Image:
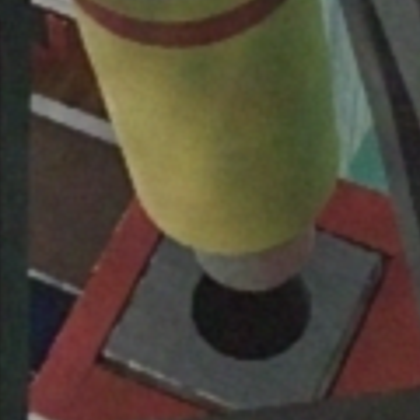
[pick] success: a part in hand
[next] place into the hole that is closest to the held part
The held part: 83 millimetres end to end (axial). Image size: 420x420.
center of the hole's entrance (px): (251, 305)
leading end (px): (256, 245)
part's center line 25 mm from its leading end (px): (232, 143)
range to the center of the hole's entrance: 22.7 cm
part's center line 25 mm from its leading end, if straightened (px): (252, 138)
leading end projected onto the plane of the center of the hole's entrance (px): (258, 295)

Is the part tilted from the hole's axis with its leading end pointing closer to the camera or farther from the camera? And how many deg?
1° farther

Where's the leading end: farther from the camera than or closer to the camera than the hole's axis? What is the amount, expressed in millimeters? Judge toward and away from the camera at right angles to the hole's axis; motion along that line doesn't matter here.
1.4 mm farther
